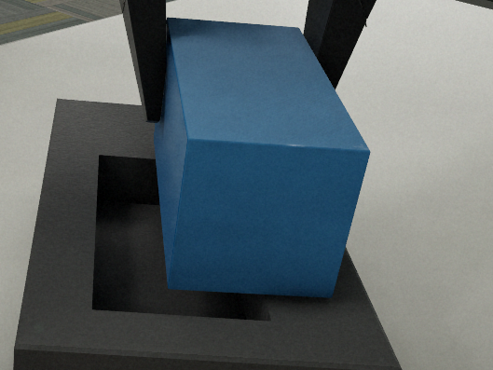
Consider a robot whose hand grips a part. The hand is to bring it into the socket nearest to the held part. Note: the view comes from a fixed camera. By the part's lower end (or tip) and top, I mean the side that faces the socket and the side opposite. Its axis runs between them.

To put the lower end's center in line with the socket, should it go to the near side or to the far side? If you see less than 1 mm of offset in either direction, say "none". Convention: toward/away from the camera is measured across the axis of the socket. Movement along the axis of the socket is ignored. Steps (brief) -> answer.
Lower end at (230,207), socket at (171,225)
Gap along the axis ≈ 2.8 mm
Pushed straight in, it lands at (228,215)
Its miss has a component of 18.3 px to the far side
Scale that way ≈ 1.76 px/mm
Offset = 18.3 / 1.76 = 10.4 mm
So: near side
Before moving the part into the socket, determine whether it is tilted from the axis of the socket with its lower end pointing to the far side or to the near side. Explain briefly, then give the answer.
Lower end at (230,207)
30 mm back along its center line: (246,109)
If it were straight, that would be at (247,107)
The difference has a component of 1.7 px to the near side
At about 1.39 px/mm, that's 1.7 / 1.39 = 1.2 mm
Its top leans asin(1.2 / 30) = 2° that way, so its lower end points to the far side
So: far side
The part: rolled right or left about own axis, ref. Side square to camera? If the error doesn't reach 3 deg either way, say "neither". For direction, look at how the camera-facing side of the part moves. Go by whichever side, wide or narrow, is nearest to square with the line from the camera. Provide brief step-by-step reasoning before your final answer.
Across its lower end, its midline runs from (159,202) to (299,211)
Square to the camera, that would run from (160,195) to (301,219)
So it's rolled about 12° right
So: right
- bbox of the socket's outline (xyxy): [91, 154, 271, 321]
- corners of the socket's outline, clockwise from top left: (98,154), (229,164), (271,321), (91,309)
